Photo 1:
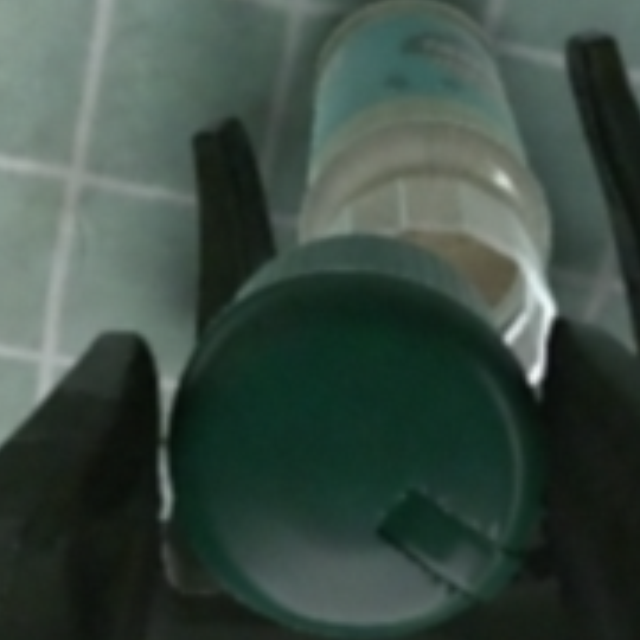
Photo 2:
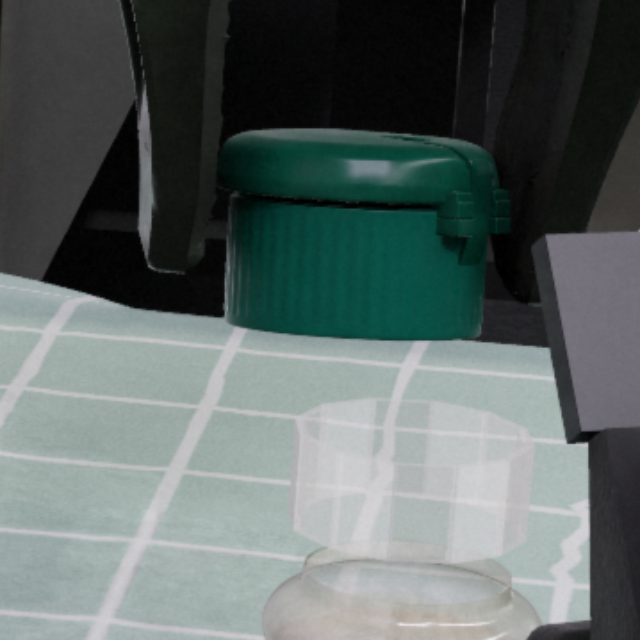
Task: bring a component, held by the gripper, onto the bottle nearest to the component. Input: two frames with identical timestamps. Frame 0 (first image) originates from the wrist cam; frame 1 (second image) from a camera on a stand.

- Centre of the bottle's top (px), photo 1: (429, 333)
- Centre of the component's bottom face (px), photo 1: (360, 372)
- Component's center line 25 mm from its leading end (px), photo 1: (359, 483)
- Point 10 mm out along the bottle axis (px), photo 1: (434, 379)
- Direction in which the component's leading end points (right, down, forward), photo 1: [0.03, -0.15, 0.99]
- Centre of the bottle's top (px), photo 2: (413, 431)
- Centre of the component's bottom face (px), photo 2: (352, 329)
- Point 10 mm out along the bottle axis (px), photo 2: (419, 357)
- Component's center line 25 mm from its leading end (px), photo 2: (361, 135)
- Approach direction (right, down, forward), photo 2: [-0.07, 0.96, 0.28]
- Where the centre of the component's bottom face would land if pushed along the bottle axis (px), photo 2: (345, 424)
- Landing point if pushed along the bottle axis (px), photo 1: (360, 314)
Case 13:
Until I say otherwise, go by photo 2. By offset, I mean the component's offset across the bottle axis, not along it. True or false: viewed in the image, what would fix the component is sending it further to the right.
True
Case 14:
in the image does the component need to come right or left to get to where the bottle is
right
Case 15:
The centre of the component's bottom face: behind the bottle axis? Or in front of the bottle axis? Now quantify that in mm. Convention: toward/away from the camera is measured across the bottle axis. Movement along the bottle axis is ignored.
Behind, 1 mm
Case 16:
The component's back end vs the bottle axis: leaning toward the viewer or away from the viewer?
Away
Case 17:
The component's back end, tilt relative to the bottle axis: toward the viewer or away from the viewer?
Away
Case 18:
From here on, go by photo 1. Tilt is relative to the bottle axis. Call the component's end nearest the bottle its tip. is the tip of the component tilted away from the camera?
yes
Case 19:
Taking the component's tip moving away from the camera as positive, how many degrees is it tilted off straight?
10°
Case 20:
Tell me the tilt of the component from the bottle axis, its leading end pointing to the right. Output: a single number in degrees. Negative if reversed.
-1
